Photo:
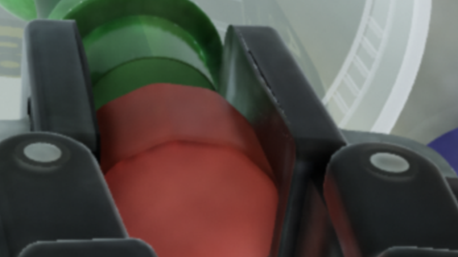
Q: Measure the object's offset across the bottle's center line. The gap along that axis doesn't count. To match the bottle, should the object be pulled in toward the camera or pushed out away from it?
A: Pushed out

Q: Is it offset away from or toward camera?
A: Toward

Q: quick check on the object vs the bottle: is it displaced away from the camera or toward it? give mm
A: toward the camera, 2 mm

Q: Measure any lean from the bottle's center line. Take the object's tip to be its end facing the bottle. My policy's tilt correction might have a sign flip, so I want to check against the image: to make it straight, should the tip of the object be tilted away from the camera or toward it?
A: The tip should be tilted toward the camera.

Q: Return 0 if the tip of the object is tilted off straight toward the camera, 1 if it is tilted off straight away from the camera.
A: 1

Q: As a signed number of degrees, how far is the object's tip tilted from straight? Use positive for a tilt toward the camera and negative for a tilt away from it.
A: -1.5°
